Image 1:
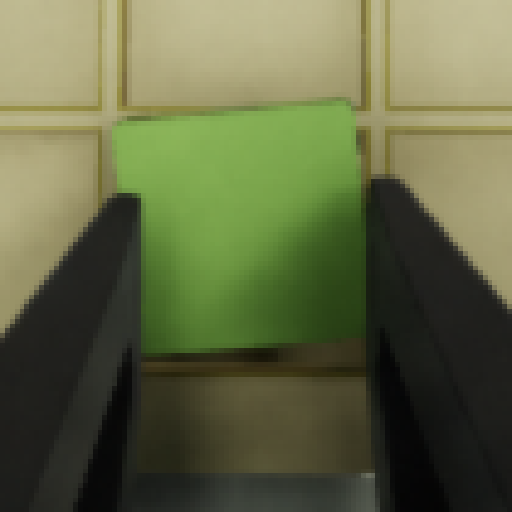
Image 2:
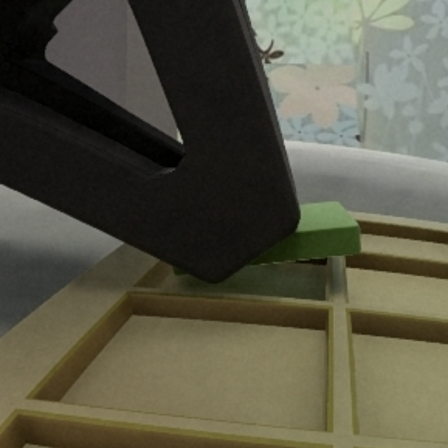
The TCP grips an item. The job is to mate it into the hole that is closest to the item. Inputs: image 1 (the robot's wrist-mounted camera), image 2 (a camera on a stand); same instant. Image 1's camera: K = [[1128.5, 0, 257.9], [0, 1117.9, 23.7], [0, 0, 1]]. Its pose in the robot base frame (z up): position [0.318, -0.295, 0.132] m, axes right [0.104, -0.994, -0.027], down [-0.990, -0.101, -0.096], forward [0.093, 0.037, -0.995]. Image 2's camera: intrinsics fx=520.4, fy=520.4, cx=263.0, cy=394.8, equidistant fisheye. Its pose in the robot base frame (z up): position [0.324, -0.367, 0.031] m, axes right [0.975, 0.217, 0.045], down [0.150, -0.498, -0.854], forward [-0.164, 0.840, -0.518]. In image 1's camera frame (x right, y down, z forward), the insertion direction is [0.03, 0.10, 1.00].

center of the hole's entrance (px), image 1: [242, 250]
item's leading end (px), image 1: [245, 221]
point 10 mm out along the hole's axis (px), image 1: [238, 260]
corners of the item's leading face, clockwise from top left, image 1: [116, 116], [352, 95], [374, 325], [141, 343]
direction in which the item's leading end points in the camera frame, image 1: [0.05, -0.09, 0.99]
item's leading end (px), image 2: [268, 244]
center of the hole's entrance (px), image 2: [245, 263]
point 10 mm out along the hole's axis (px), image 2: [247, 200]
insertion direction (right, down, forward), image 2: [-0.04, 0.85, 0.52]
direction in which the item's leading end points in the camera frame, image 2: [0.13, 0.87, 0.47]
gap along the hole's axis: 3.3 mm
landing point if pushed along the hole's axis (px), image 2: [267, 265]
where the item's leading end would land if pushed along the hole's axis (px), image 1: [246, 218]
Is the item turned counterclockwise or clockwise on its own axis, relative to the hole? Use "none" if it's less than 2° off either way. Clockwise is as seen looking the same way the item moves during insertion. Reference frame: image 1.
counterclockwise
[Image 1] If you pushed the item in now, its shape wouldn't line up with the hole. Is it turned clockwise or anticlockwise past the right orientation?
It's turned anticlockwise past it.
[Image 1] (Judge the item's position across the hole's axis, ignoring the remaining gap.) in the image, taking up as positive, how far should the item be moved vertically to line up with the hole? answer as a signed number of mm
-3.4 mm
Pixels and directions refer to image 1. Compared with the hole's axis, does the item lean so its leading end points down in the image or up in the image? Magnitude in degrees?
up, 10°
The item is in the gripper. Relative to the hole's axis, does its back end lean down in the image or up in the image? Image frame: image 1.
down
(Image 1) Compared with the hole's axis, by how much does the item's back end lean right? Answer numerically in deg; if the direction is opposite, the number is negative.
-2
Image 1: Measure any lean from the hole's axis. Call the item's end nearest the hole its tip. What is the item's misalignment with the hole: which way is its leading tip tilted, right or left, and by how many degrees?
Right, 2 degrees
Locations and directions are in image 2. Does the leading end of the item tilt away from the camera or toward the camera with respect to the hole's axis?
toward
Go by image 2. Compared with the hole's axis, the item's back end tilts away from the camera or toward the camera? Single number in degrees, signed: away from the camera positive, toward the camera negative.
3
